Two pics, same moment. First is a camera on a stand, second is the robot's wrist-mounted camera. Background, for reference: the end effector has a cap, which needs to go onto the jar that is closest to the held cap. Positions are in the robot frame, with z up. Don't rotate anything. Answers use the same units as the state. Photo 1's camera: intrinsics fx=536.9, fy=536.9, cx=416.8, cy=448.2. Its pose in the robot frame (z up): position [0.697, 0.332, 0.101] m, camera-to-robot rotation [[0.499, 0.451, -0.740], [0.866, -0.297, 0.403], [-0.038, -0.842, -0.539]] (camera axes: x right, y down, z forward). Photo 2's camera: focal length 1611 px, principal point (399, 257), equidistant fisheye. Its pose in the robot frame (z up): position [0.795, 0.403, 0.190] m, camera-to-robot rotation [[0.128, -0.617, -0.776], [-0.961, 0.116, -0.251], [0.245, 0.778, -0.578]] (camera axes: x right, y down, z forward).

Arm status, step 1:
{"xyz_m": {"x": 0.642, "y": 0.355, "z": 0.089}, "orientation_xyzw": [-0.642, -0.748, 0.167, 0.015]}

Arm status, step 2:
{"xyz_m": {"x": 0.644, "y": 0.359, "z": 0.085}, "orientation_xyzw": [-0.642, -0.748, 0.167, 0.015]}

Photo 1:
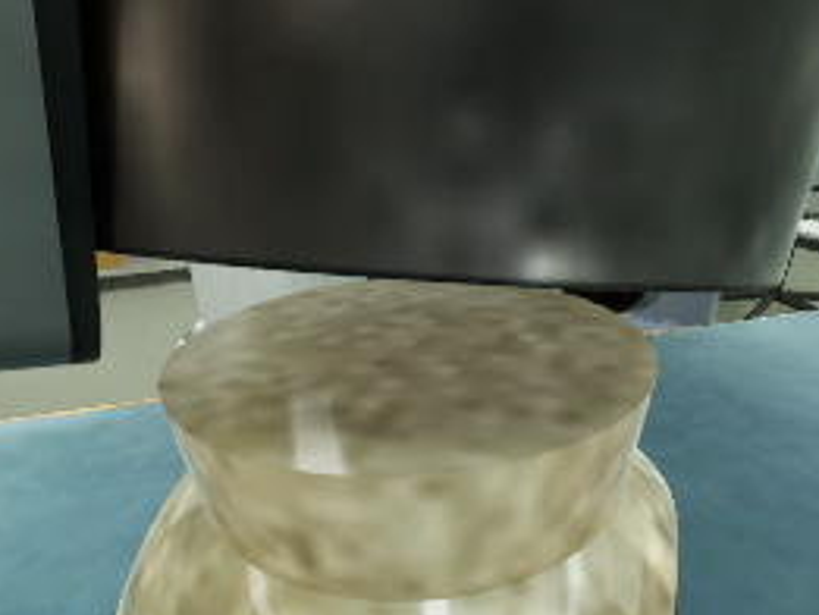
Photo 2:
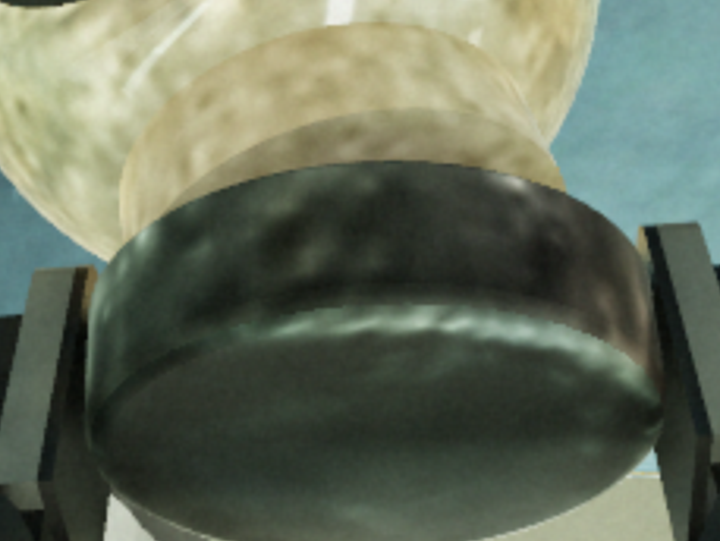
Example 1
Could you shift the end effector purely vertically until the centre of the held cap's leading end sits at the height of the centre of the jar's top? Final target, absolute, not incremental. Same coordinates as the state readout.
{"x": 0.644, "y": 0.359, "z": 0.075}

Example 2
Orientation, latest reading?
[-0.642, -0.748, 0.167, 0.015]

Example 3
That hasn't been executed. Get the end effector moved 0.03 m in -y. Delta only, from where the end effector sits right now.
{"x": 0.000, "y": -0.030, "z": 0.000}

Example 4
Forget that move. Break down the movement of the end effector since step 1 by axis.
{"x": 0.002, "y": 0.004, "z": -0.004}
